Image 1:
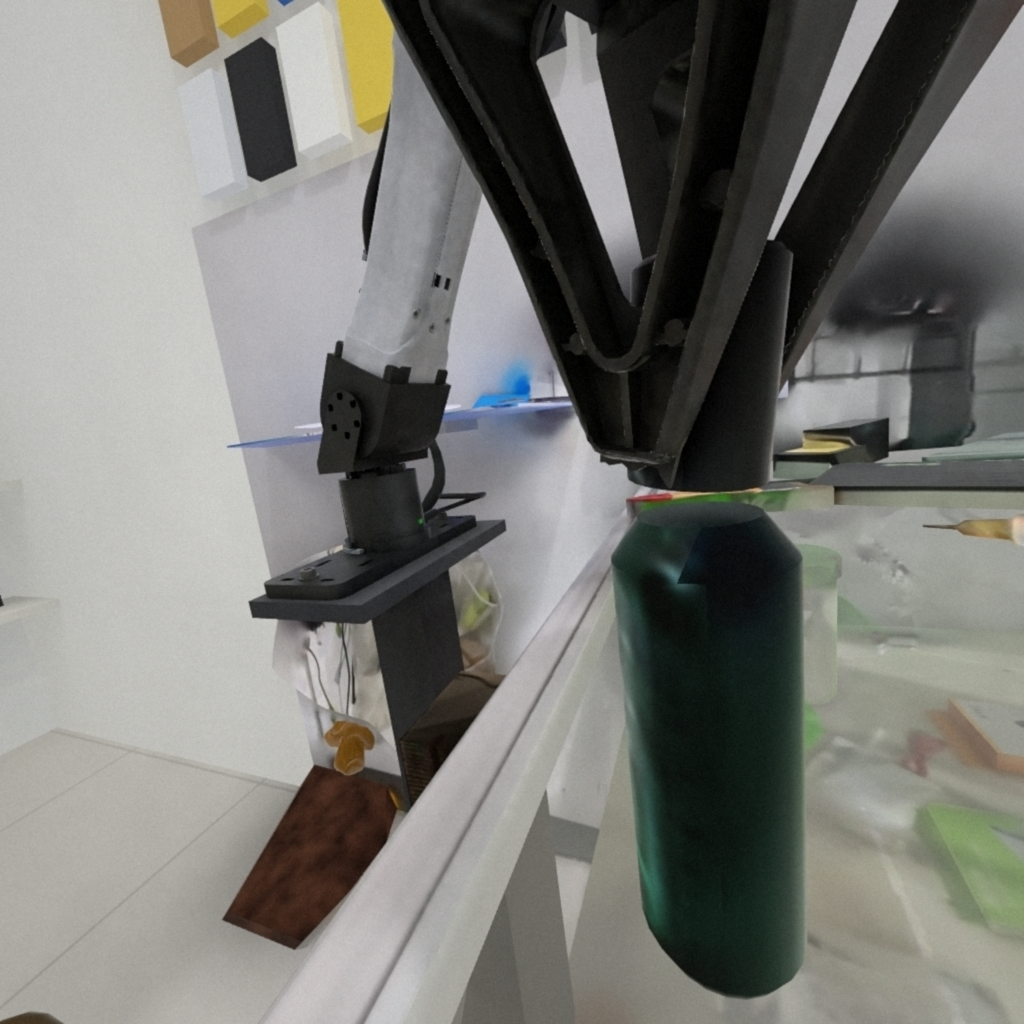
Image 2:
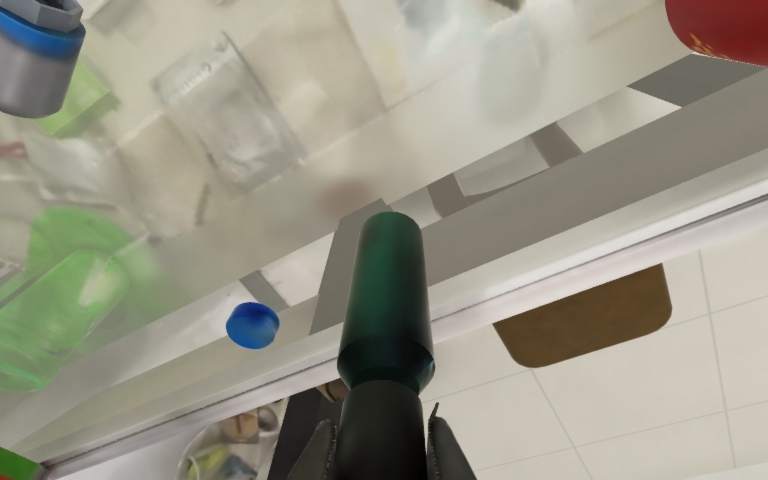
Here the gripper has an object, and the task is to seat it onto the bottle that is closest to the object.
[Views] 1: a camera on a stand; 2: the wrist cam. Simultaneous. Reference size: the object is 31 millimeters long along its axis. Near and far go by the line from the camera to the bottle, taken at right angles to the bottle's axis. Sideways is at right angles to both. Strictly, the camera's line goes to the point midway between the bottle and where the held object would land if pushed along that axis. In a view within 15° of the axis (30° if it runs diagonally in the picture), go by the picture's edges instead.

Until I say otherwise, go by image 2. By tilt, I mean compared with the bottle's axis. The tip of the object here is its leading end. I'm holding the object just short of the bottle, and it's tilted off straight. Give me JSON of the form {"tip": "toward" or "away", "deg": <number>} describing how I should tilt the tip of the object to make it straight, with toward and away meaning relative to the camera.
{"tip": "toward", "deg": 7}
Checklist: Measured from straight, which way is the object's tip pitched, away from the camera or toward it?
The tip is pitched 7° away from the camera.
